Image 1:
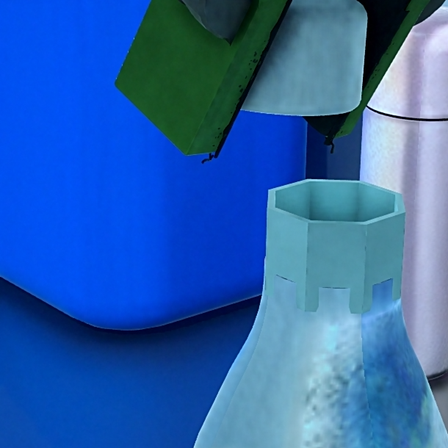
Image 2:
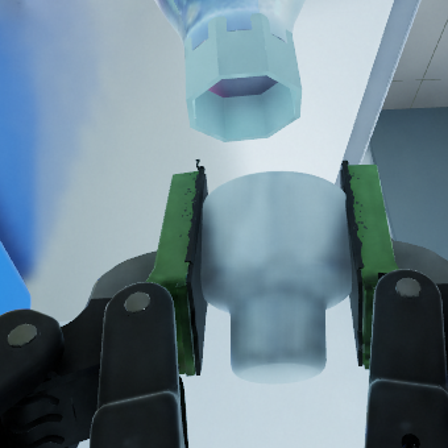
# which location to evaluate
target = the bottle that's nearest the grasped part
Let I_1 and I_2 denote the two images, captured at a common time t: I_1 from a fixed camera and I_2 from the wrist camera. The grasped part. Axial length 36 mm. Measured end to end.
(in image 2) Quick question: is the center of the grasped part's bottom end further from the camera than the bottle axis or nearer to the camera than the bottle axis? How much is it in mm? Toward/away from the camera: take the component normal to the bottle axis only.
Further, 13.6 mm

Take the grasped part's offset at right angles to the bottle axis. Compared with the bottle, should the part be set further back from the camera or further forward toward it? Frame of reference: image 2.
Further forward

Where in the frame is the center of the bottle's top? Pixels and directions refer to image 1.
[336, 200]

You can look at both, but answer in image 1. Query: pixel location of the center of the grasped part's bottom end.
[272, 99]

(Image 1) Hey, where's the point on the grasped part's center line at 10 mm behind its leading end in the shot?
[277, 49]

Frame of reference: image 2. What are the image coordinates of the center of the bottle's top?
[245, 109]

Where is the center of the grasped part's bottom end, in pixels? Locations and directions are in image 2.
[276, 204]

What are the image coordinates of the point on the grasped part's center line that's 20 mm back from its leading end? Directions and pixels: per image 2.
[277, 291]

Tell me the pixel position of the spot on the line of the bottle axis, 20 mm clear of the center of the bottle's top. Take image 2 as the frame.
[252, 183]

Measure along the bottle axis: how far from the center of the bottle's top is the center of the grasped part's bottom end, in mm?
18.8 mm

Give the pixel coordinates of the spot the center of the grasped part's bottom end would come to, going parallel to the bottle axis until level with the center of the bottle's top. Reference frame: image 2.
[267, 137]

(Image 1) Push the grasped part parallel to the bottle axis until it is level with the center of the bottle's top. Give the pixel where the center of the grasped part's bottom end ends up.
[270, 189]

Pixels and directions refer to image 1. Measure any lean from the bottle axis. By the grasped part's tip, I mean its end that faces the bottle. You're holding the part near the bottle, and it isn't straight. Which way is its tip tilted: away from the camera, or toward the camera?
toward
